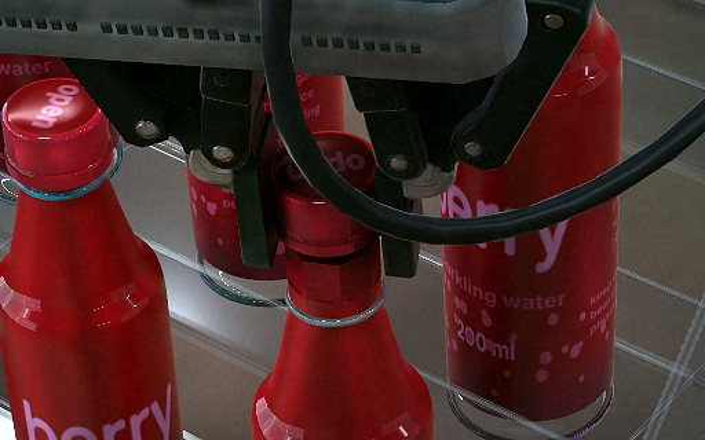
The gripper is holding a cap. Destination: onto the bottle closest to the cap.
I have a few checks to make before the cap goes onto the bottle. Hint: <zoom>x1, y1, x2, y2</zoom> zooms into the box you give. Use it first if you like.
<zoom>190, 140, 390, 340</zoom>
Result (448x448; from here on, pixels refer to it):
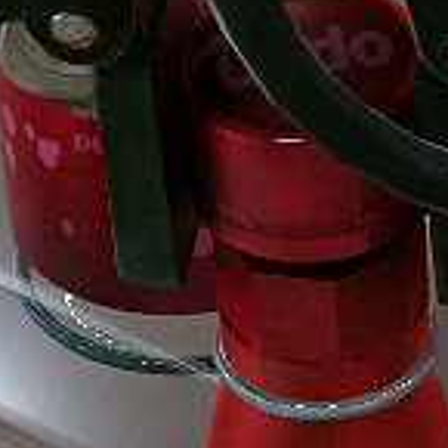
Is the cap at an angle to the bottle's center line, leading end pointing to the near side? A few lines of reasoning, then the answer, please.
Leading end at x=316, y=170
10 mm back along its center line: x=309, y=106
If it were straight, that would be at x=312, y=101
The difference has a component of 4.0 px to the near side
At about 5.65 px/mm, that's 4.0 / 5.65 = 0.7 mm
Its tail end leans asin(0.7 / 10) = 4° that way, so its leading end points to the far side
Final answer: No
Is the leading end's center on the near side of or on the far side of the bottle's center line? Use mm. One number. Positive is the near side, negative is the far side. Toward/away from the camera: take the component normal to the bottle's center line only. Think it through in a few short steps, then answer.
Leading end at x=316, y=170, bottle at x=318, y=213
Gap along the axis ≈ 5.7 mm
Pushed straight on, it lands at x=318, y=210
Its miss has a component of 3.8 px to the far side
Scale that way ≈ 5.69 px/mm
Offset = 3.8 / 5.69 = 0.7 mm
Final answer: -0.7
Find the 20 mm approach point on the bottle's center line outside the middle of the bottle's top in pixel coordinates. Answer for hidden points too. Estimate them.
x=310, y=75
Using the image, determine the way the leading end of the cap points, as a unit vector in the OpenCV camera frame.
[0.08, 0.72, 0.69]
